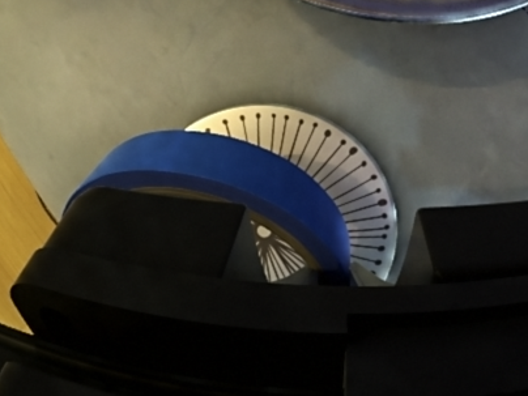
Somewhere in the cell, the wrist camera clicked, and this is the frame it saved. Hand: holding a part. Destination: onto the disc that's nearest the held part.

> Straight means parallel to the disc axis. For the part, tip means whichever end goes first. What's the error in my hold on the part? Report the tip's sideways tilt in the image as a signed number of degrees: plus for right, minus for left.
4°
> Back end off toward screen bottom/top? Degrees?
Toward screen bottom, 28°
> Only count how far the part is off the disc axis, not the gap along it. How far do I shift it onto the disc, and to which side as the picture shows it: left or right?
16.0 mm to the right
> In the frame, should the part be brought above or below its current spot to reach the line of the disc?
Above
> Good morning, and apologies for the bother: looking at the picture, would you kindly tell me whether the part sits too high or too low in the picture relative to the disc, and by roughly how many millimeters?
Too low, by 2.4 mm
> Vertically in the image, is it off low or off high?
Low
